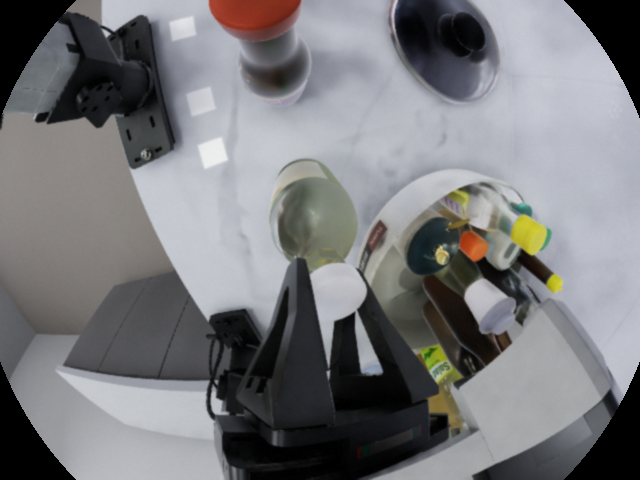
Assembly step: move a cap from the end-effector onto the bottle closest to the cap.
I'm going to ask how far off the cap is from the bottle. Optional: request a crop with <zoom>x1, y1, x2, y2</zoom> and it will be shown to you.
<zoom>280, 220, 380, 320</zoom>
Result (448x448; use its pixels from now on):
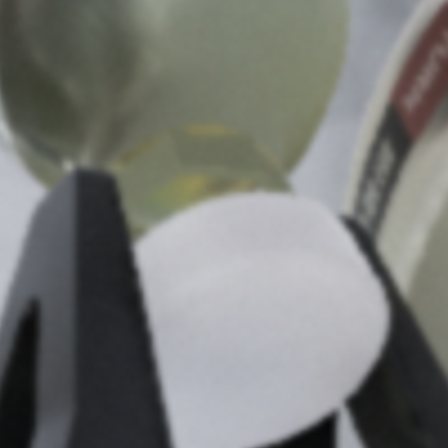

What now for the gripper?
Tilt the cap's tail end 7° left and 6° toward the camera, pivoting on its leading end. Shift the cap 0.1 cm left and 0.2 cm away from the camera. Then push it straight on.

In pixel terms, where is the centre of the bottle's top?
(203, 248)

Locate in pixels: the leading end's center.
(227, 295)

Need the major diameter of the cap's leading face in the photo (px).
270 px

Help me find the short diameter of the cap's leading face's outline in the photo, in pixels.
185 px

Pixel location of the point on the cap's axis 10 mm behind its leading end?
(254, 356)

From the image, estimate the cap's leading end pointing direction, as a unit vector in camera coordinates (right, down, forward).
[-0.26, -0.52, 0.81]

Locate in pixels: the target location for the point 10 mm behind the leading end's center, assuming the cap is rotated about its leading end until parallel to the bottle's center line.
(242, 354)

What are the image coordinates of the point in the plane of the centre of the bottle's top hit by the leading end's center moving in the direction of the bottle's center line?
(211, 232)
